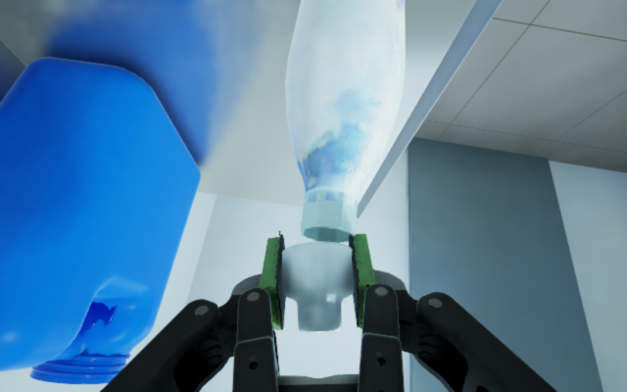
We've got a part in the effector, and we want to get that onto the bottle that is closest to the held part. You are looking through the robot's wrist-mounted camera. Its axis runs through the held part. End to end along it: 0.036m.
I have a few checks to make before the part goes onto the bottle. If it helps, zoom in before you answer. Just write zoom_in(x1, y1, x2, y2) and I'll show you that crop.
zoom_in(230, 210, 390, 370)
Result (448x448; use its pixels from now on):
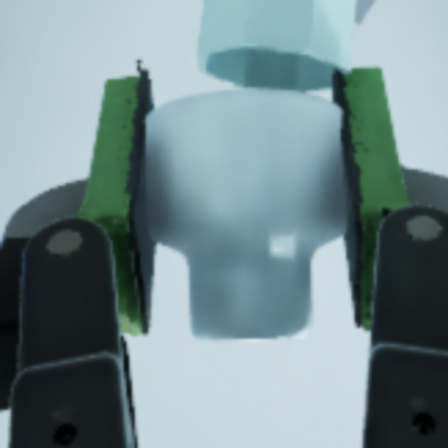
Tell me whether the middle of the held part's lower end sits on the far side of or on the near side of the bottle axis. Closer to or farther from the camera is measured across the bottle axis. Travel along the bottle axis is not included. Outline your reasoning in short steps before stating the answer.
Leading end at (244, 114), bottle at (271, 71)
Gap along the axis ≈ 9.3 mm
Pushed straight on, it lands at (250, 63)
Its miss has a component of 5.4 px to the near side
Scale that way ≈ 1.7 px/mm
Offset = 5.4 / 1.7 = 3.2 mm
So: near side
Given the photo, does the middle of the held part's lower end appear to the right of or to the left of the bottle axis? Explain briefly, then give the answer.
Leading end at (244, 114), bottle at (271, 71)
Gap along the axis ≈ 9.3 mm
Pushed straight on, it lands at (250, 63)
Its miss has a component of 22.0 px left
Scale that way ≈ 5.56 px/mm
Offset = 22.0 / 5.56 = 4.0 mm
So: left
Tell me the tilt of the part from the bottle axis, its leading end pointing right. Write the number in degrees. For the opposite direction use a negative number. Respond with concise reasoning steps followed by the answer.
Leading end at (244, 114)
30 mm back along its center line: (250, 298)
If it were straight, that would be at (222, 297)
The difference has a component of 28.3 px right
At about 6.3 px/mm, that's 28.3 / 6.3 = 4.5 mm
Its rear end leans asin(4.5 / 30) = 9° that way, so its leading end points left
So: -9
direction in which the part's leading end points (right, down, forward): [-0.03, -0.91, 0.42]
